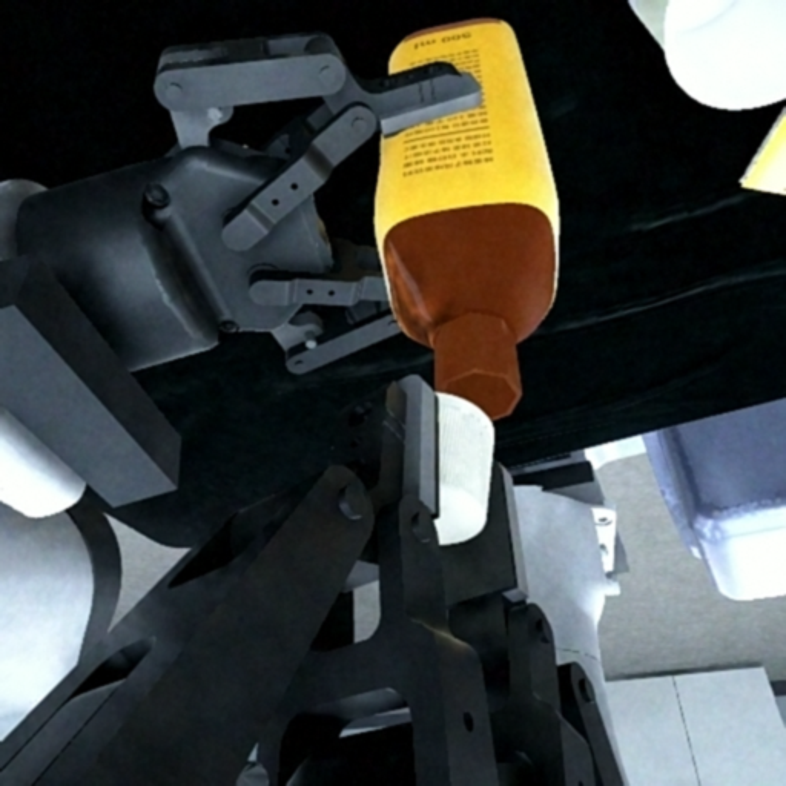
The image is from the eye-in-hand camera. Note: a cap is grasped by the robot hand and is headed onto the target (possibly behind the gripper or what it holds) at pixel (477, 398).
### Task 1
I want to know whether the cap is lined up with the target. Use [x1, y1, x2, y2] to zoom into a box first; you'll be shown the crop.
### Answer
[270, 270, 580, 580]
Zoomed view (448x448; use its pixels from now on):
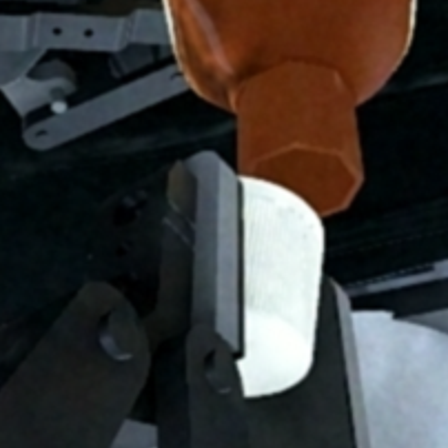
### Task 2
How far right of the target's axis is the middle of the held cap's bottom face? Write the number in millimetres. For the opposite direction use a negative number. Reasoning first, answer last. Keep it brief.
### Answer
Leading end at [241, 230], target at [299, 184]
Gap along the axis ≈ 11.9 mm
Pushed straight on, it lands at [240, 179]
Its miss has a component of 58.8 px left
Scale that way ≈ 5.38 px/mm
Offset = 58.8 / 5.38 = 10.9 mm
=> -10.9
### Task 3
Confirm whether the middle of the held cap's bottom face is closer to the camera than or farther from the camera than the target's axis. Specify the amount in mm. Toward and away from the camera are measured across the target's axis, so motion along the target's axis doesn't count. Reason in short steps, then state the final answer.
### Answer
Leading end at [241, 230], target at [299, 184]
Gap along the axis ≈ 11.9 mm
Pushed straight on, it lands at [240, 179]
Its miss has a component of 7.5 px closer to the camera
Scale that way ≈ 3.48 px/mm
Offset = 7.5 / 3.48 = 2.2 mm
=> closer, 2.2 mm
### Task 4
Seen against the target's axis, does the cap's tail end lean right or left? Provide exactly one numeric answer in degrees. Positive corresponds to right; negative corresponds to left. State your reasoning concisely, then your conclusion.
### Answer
Leading end at [241, 230]
10 mm back along its center line: [233, 276]
If it were straight, that would be at [241, 276]
The difference has a component of 8.4 px left
At about 5.89 px/mm, that's 8.4 / 5.89 = 1.4 mm
Its tail end leans asin(1.4 / 10) = 8° that way, so its leading end points right
=> -8
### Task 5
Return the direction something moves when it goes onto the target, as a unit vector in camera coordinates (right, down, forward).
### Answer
[0.05, -0.76, 0.65]
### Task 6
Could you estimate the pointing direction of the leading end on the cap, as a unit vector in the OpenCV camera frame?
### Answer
[0.19, -0.74, 0.64]
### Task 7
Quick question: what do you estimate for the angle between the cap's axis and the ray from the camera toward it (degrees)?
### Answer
53°
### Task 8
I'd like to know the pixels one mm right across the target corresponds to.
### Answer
5.4
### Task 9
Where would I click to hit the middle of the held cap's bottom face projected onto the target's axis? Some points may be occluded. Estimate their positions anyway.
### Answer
[303, 235]
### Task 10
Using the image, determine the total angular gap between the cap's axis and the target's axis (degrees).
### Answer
8°
